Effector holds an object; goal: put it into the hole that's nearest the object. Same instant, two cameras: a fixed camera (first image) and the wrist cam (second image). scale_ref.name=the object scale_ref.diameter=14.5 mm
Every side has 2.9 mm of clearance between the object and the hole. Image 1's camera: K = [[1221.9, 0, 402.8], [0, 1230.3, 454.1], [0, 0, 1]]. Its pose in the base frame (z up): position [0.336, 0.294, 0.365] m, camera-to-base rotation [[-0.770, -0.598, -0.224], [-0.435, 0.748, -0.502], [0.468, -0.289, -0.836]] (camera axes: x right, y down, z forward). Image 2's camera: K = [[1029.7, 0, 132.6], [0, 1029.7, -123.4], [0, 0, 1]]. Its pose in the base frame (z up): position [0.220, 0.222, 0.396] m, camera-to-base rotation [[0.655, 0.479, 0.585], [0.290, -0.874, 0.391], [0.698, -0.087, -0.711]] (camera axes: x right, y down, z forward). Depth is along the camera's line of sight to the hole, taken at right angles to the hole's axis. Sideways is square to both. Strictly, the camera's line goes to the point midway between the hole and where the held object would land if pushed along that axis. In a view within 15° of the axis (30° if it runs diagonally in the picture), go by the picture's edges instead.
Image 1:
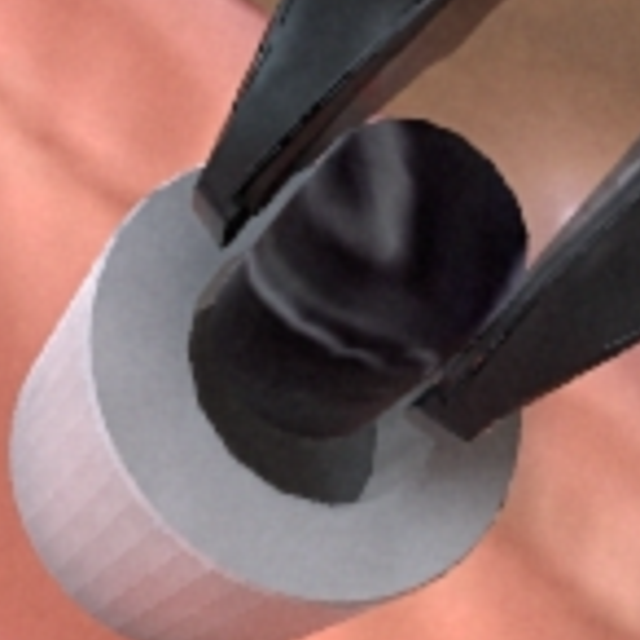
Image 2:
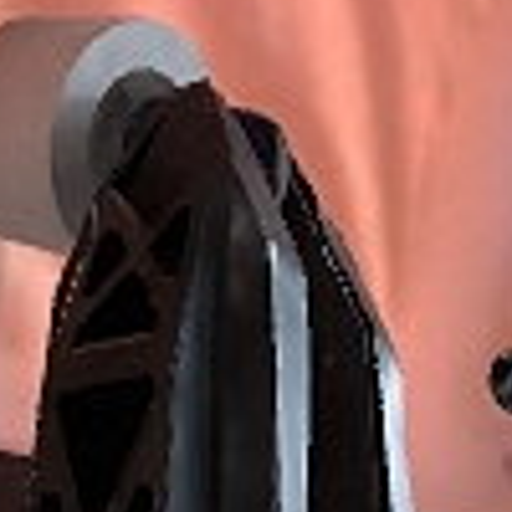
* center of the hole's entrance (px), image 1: (324, 367)
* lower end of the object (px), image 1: (306, 343)
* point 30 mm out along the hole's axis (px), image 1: (560, 168)
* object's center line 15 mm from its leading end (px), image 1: (408, 243)
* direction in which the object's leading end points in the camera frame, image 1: [-0.48, 0.34, 0.81]
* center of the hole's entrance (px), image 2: (142, 141)
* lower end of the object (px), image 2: (158, 147)
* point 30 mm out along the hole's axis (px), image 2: (316, 165)
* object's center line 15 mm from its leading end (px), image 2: (238, 165)
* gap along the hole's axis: 1 mm
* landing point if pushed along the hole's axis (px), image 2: (152, 146)
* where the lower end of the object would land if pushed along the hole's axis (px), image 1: (300, 349)
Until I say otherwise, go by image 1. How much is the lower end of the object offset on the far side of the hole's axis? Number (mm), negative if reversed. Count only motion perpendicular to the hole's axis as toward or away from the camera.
-1
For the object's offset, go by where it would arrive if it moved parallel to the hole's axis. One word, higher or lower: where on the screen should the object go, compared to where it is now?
lower
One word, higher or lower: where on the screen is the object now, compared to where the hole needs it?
higher
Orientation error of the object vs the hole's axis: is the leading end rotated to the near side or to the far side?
near side
